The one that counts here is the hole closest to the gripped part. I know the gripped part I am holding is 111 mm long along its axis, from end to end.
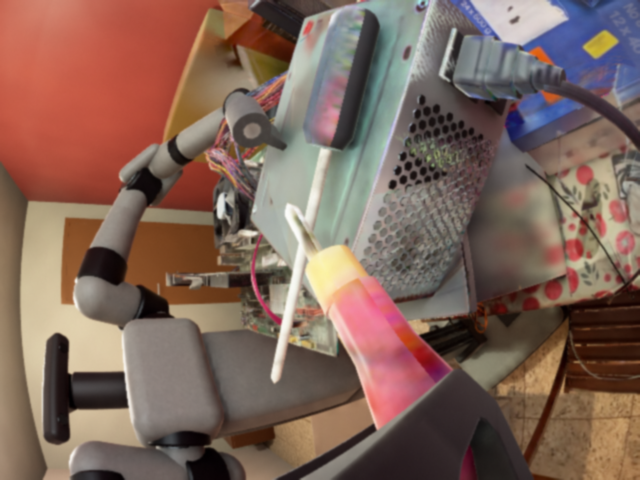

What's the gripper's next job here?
Shift the gripped part 6.4 mm away from the viewer. Then push it straight in.
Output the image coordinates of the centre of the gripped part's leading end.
(287, 203)
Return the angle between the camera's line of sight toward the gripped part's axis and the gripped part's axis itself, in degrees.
46°
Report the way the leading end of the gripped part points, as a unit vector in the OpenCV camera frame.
[-0.42, -0.70, 0.58]
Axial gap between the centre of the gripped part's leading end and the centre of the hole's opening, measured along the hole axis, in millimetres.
69.7 mm
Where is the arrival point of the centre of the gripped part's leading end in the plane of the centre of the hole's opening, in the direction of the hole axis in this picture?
(247, 121)
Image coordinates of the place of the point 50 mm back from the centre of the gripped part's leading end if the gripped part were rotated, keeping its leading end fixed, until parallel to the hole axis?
(346, 322)
